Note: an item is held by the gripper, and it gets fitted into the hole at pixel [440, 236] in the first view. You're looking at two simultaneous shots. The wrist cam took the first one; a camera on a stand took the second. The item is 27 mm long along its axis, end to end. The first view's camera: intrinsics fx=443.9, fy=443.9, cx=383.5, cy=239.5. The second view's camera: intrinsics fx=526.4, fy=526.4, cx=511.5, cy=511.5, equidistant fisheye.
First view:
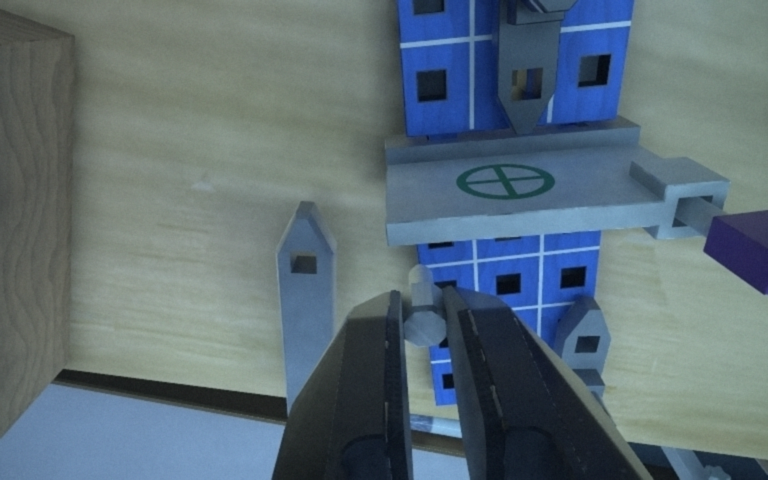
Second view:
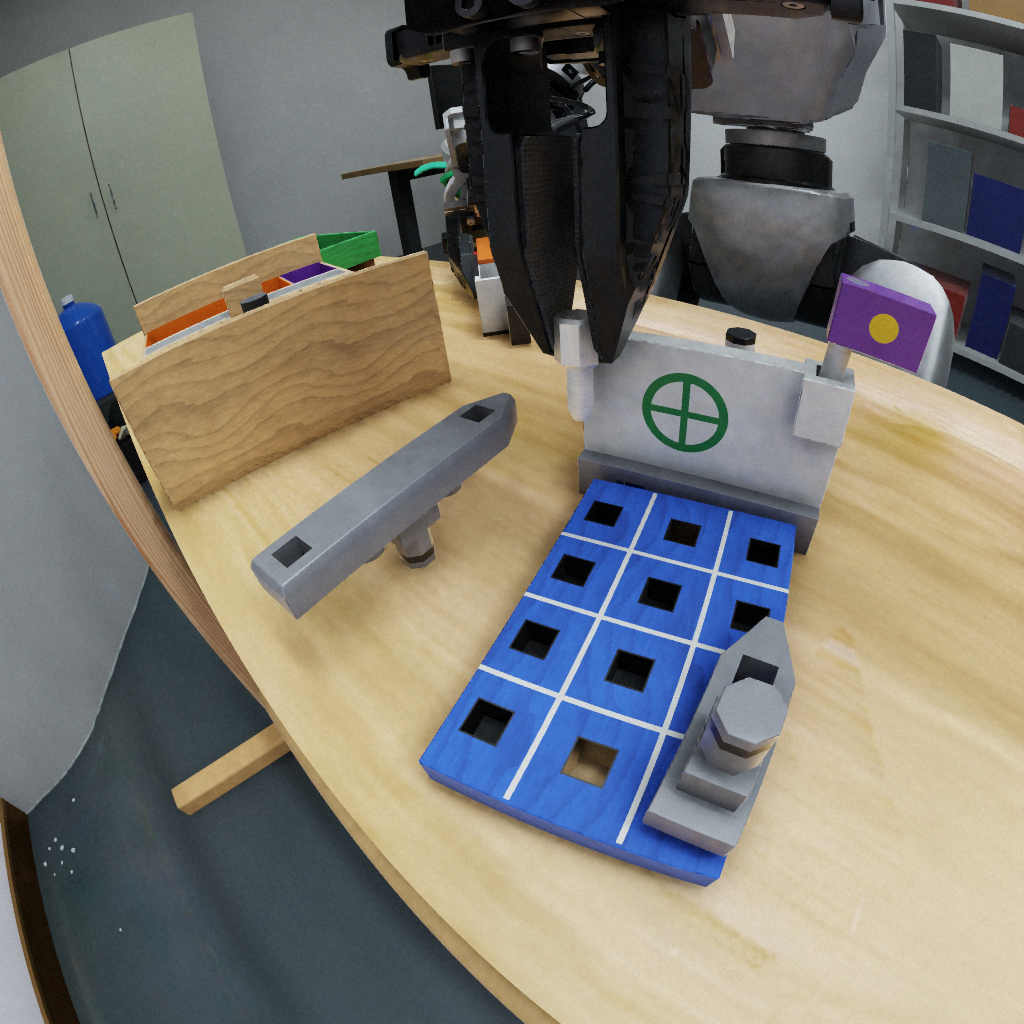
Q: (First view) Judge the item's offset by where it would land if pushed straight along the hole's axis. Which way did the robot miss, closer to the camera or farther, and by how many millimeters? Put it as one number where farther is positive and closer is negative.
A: -4.7 mm
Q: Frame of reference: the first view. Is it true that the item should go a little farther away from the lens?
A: Yes
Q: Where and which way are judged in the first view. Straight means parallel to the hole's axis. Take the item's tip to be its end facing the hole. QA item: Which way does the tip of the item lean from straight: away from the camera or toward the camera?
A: The tip leans 5° away from the camera.
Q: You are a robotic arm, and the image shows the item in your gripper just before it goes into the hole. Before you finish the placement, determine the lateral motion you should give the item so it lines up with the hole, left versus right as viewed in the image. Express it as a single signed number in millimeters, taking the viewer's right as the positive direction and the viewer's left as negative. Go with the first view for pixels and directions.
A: +7.4 mm
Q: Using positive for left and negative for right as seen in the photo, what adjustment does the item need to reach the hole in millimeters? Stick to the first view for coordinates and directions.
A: -7.4 mm
